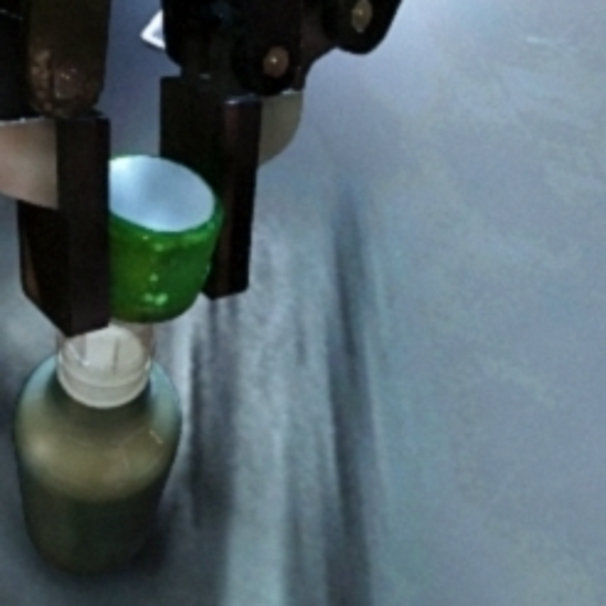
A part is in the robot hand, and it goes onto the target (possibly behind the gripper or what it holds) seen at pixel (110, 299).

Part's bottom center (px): [133, 275]
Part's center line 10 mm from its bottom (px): [144, 235]
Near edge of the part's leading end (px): [130, 324]
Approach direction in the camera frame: [-0.16, 0.52, 0.84]
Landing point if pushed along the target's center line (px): [125, 331]
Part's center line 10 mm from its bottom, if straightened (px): [137, 245]
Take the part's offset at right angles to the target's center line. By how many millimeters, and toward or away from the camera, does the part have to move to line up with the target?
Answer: 7 mm away from the camera.
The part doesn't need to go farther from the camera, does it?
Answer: Yes, it does.
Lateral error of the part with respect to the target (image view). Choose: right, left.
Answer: Right
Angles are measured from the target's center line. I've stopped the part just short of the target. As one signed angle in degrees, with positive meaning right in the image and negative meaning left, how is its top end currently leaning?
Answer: 6°
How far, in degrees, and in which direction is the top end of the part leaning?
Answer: 6° to the right
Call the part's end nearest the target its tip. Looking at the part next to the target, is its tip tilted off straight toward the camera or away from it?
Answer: Its tip is tilted off toward the camera.
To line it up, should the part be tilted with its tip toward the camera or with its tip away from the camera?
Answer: Tilt it 15° with its tip away from the camera.
